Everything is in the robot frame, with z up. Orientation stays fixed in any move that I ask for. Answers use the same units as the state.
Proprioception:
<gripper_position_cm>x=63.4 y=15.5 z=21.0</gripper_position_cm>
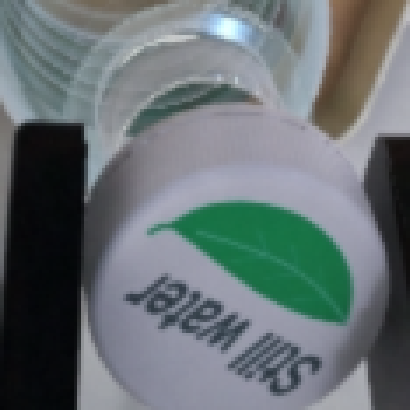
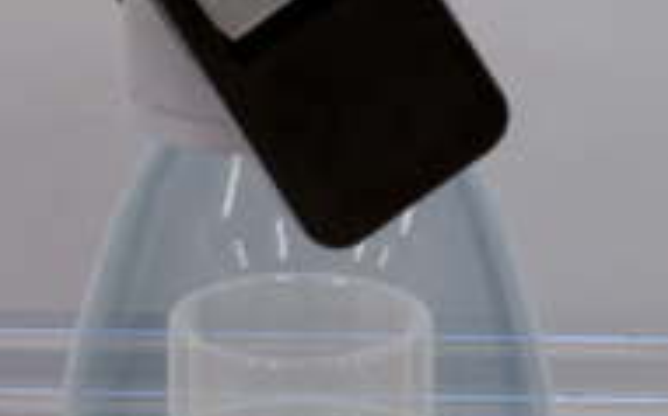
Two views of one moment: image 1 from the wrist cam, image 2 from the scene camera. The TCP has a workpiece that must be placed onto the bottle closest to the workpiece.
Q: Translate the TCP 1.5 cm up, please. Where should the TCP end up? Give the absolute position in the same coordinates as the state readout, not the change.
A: x=63.4 y=15.5 z=22.5
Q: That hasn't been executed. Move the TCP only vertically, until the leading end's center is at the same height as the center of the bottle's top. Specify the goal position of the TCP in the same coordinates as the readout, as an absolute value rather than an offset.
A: x=63.4 y=15.5 z=18.8
